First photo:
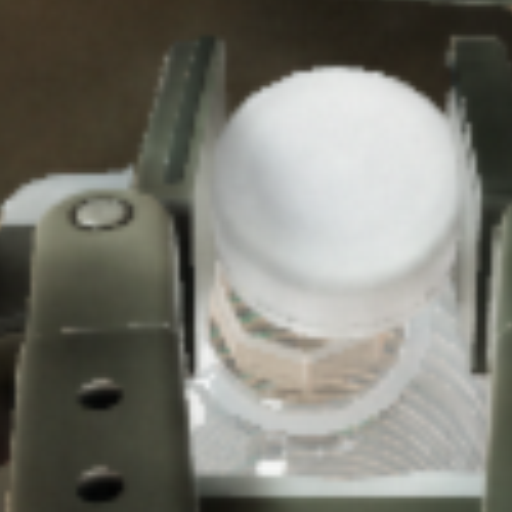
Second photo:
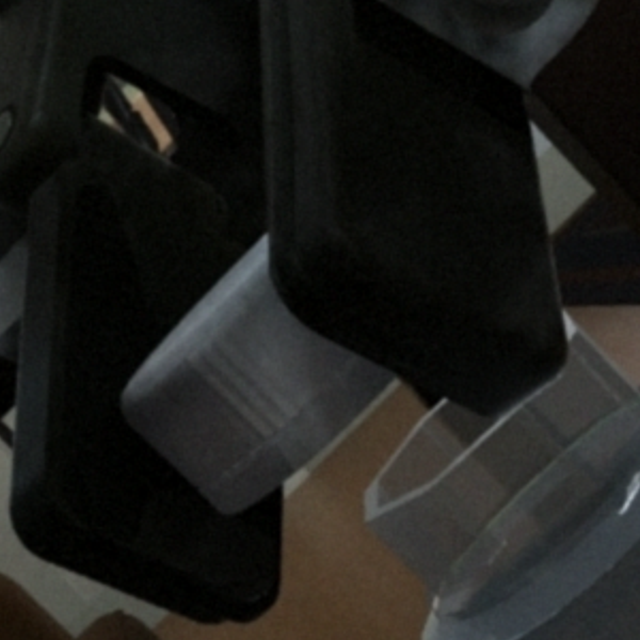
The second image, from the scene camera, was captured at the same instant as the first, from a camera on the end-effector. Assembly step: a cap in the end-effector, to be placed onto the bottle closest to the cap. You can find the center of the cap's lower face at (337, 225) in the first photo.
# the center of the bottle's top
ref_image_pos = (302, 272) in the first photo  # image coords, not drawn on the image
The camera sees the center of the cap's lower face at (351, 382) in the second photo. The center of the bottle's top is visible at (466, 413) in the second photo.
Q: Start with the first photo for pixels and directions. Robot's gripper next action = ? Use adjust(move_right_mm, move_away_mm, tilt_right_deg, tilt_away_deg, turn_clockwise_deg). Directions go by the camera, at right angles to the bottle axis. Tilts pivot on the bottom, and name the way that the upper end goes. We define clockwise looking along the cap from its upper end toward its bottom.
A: adjust(-4.3, -2.0, -1, -1, 0)
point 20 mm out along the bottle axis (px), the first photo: (297, 189)
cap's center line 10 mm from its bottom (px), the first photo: (339, 181)
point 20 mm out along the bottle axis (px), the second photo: (287, 227)
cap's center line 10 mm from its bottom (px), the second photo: (260, 291)
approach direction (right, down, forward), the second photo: [0.69, 0.71, 0.13]
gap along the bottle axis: 0.0079 m
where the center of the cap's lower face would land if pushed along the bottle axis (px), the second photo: (421, 454)
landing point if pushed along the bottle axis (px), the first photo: (338, 256)
